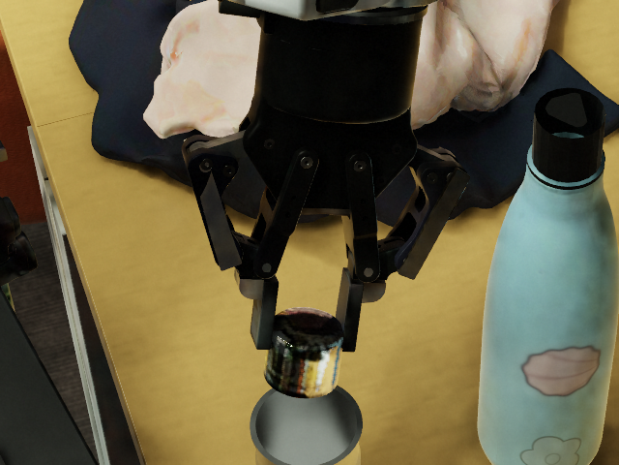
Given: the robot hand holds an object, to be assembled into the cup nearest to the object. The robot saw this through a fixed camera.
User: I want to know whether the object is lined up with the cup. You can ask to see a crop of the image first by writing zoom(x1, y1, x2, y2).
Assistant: zoom(170, 215, 420, 465)
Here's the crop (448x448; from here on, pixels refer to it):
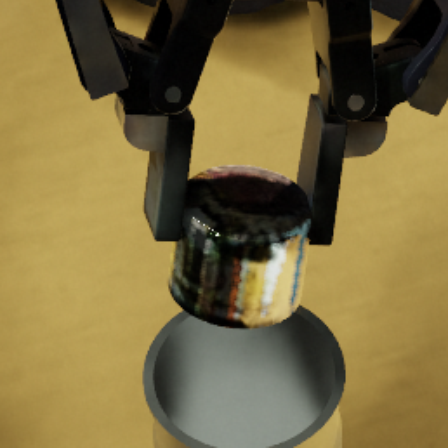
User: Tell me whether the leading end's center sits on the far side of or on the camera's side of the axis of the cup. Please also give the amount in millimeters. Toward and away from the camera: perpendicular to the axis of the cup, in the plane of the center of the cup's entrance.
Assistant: Far side, 6.3 mm
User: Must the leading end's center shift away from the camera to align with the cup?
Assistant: No
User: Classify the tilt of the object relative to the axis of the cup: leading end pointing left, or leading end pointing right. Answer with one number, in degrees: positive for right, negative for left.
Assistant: -9
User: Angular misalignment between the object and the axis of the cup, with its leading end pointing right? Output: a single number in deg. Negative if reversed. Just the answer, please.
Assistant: -9
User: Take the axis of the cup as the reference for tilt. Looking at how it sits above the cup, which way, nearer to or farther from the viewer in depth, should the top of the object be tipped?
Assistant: Toward the viewer
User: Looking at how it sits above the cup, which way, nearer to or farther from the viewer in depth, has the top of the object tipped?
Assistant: Away from the viewer
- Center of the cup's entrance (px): [244, 375]
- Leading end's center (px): [234, 289]
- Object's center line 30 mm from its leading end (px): [245, 200]
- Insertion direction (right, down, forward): [0.03, 0.65, 0.76]
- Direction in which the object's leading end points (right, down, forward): [-0.11, 0.85, 0.52]
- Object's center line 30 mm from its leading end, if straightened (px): [230, 224]
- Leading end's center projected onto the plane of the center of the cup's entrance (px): [238, 358]
